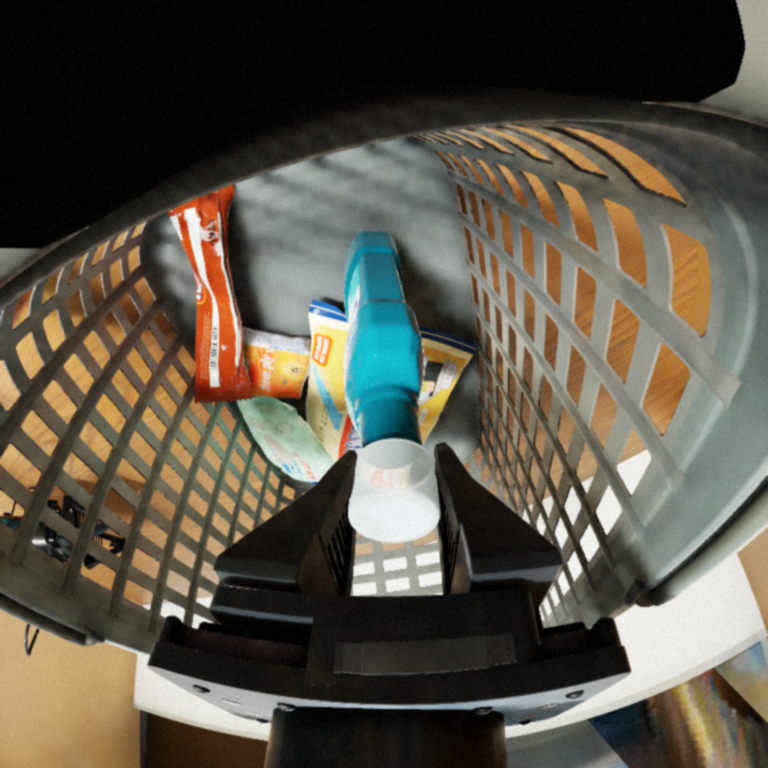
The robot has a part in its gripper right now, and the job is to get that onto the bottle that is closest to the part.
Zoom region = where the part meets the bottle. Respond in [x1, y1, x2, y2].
[340, 390, 510, 560]
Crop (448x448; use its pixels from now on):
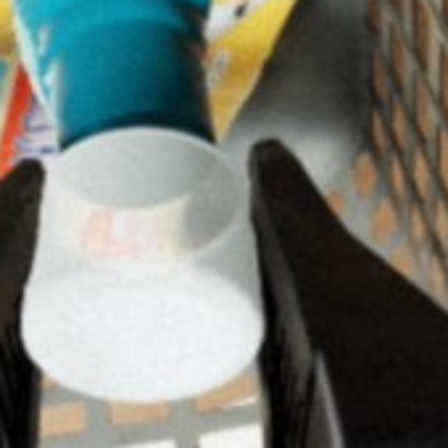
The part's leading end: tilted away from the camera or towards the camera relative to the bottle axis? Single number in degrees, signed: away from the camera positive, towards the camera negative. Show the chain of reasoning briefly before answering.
Leading end at (142, 201)
20 mm back along its center line: (142, 305)
If it were straight, that would be at (156, 314)
The difference has a component of 8.5 px towards the camera
At about 3.33 px/mm, that's 8.5 / 3.33 = 2.6 mm
Its back end leans asin(2.6 / 20) = 7° that way, so its leading end points away from the camera
Final answer: 7
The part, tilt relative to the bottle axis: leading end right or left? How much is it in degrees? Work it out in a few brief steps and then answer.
Leading end at (142, 201)
20 mm back along its center line: (142, 305)
If it were straight, that would be at (156, 314)
The difference has a component of 12.4 px left
At about 7.07 px/mm, that's 12.4 / 7.07 = 1.8 mm
Its back end leans asin(1.8 / 20) = 5° that way, so its leading end points right
Final answer: 5° right
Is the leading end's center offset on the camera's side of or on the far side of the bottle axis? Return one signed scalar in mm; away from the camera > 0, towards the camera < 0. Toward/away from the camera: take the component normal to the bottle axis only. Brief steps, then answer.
Leading end at (142, 201), bottle at (138, 167)
Gap along the axis ≈ 6.6 mm
Pushed straight on, it lands at (138, 167)
Its miss has a component of 0.1 px towards the camera
Scale that way ≈ 3.75 px/mm
Offset = 0.1 / 3.75 = 0.0 mm
Final answer: 0.0
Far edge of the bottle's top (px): (143, 213)
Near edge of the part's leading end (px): (134, 124)
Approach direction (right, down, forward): [-0.08, -0.68, 0.73]
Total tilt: 9°
